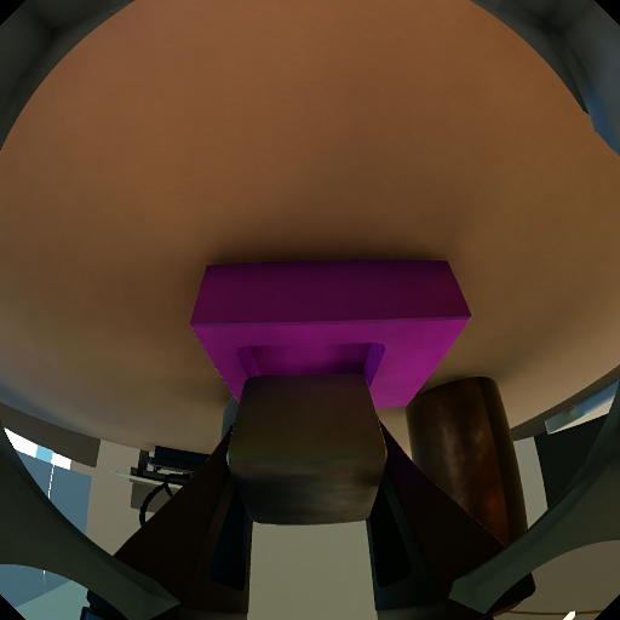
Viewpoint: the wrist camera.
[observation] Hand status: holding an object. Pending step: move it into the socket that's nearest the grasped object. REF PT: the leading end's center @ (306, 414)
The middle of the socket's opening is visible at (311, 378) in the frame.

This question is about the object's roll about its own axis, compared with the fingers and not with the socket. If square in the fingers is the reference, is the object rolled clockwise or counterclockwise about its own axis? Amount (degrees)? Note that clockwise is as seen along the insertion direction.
0.7° counterclockwise
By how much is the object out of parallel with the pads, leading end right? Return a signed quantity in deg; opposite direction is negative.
-0.1
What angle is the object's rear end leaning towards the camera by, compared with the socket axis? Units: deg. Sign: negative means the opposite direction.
27.3
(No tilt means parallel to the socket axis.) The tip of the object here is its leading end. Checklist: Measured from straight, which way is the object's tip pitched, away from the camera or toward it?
The tip is pitched 27.3° away from the camera.
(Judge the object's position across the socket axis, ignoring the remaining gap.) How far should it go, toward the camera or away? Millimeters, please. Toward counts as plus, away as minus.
+9.1 mm
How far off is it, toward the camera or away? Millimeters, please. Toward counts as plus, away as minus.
-9.1 mm
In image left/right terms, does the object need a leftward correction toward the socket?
No
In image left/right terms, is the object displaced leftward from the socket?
Yes
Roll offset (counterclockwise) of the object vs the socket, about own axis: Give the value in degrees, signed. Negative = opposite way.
-0.3
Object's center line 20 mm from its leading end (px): (307, 459)
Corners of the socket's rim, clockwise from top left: (232, 345), (388, 341), (365, 397), (258, 400)
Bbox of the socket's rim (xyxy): [232, 341, 388, 400]
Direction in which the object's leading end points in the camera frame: [-0.02, -0.41, 0.91]
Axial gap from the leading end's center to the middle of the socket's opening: 10.5 mm
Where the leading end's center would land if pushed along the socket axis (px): (306, 388)
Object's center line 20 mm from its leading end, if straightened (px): (307, 469)
